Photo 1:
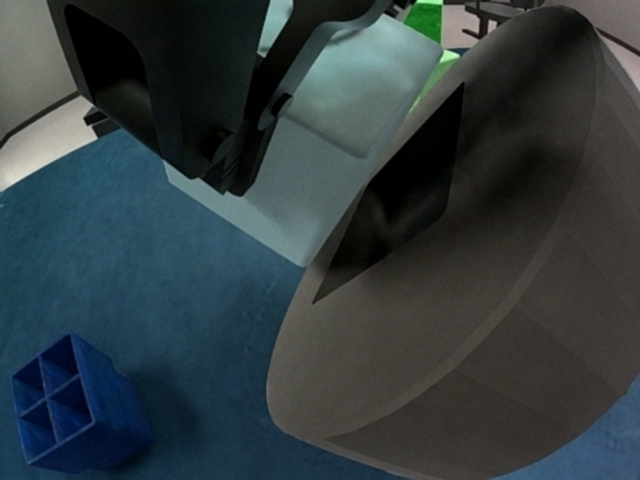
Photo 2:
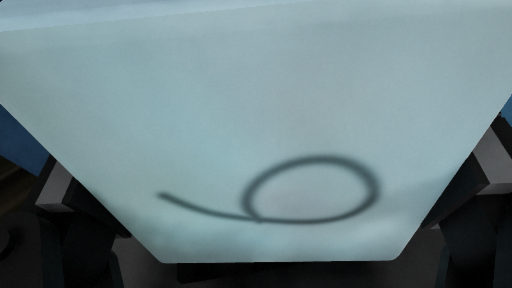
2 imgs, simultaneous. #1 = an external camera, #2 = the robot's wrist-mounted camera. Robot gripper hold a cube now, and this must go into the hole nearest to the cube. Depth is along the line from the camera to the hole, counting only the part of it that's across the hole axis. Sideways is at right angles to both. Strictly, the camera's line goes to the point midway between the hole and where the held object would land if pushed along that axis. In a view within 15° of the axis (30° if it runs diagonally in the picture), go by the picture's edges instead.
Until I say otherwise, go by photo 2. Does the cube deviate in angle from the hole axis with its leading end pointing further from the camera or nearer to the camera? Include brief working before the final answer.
Leading end at (271, 168)
50 mm back along its center line: (261, 42)
If it were straight, that would be at (241, 62)
The difference has a component of 16.0 px further from the camera
At about 2.54 px/mm, that's 16.0 / 2.54 = 6.3 mm
Its back end leans asin(6.3 / 50) = 7° that way, so its leading end points nearer to the camera
Answer: nearer
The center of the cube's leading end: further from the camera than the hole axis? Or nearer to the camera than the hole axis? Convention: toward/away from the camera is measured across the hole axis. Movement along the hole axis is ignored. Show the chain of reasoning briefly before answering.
Photo 2: leading end at (271, 168), hole at (262, 174)
Photo 1: leading end at (376, 161), hole at (390, 192)
Let g be the gap along the axis, d the offset away from photo 2's camera, and s the offset to the right in photo 2
s ≈ 4.3 mm
In photo 2 it looks 1.1 mm out along the axis: 0.5 g + 0.87 d - 0.03 s = 1.1
In photo 1 it looks 10.2 mm out along the axis: 0.97 g + 0.13 d + 0.19 s = 10.2
Solving: g = 10.3 mm, d = -4.5 mm
Answer: nearer
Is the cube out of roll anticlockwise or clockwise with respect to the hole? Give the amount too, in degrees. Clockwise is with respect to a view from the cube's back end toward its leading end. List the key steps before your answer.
Across its leading end, its midline runs from (184, 172) to (363, 164)
Matched to the hole, that would run from (182, 180) to (360, 156)
So it's rolled about 7° clockwise
Answer: 7 deg clockwise
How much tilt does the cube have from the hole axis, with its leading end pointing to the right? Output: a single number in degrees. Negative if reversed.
-7
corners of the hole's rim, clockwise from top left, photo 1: (464, 79), (445, 215), (310, 306), (367, 182)
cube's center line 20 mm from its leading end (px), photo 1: (327, 131)
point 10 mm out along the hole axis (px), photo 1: (367, 176)
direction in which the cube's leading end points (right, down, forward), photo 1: [0.84, 0.55, -0.04]
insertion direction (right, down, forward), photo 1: [0.84, 0.53, 0.14]
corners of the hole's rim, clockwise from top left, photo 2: (183, 126), (324, 95), (384, 249), (175, 285)
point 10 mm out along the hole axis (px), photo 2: (258, 163)
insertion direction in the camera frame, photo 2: [0.19, 0.56, 0.80]
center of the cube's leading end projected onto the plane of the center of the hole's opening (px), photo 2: (274, 180)
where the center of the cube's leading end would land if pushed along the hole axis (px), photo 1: (399, 177)
